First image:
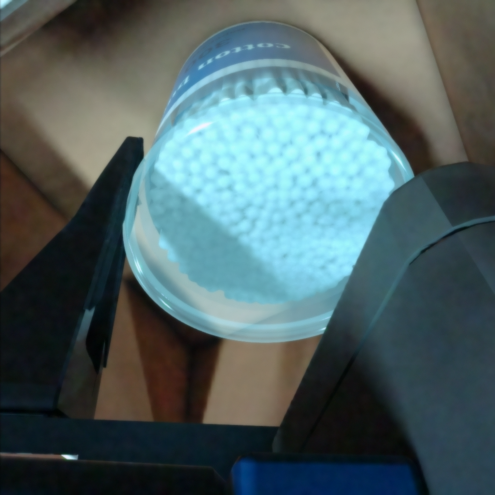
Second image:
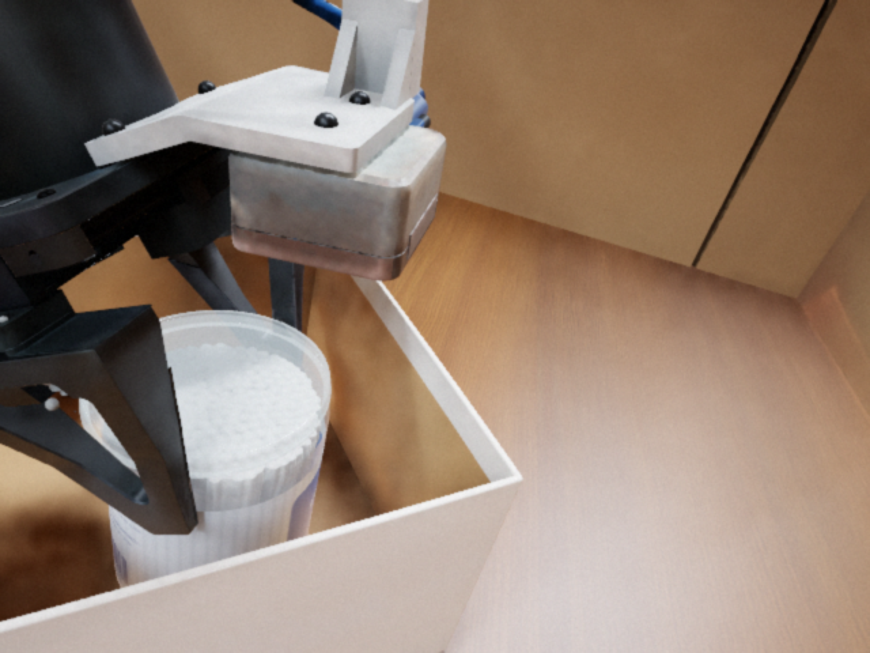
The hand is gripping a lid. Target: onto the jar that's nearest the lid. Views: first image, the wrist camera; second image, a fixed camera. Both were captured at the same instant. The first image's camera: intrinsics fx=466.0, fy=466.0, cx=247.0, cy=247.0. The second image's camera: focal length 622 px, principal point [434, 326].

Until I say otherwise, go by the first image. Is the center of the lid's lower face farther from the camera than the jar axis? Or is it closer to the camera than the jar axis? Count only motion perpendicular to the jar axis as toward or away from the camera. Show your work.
The first image: leading end at [271, 233], jar at [272, 213]
The second image: leading end at [212, 388], jar at [221, 403]
Let g be the gap along the axis, d the offset away from the first image's camera, and s the offset to the right in the first image
s ≈ -0.9 mm
In the first image it looks 5.7 mm out along the axis: 0.52 g + 0.86 d + 0.01 s = 5.7
In the second image it looks 5.1 mm out along the axis: 0.73 g + 0.1 d - 0.67 s = 5.1
Solving: g = 5.7 mm, d = 3.2 mm
Answer: Farther
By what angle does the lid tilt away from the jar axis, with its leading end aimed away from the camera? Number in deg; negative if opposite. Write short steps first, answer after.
If it were straight, the lid would be seen about 34° from end-on
It's seen about 38° from end-on
Its back end leans 38 - 34 = 4° farther from the camera, so its leading end points closer to the camera
Answer: -4
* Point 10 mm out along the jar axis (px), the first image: [274, 232]
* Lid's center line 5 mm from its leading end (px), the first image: [272, 245]
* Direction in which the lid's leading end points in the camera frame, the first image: [-0.03, -0.63, 0.77]
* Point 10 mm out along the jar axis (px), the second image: [222, 382]
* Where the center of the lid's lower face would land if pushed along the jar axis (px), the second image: [212, 401]
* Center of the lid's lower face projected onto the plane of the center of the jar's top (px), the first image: [270, 223]
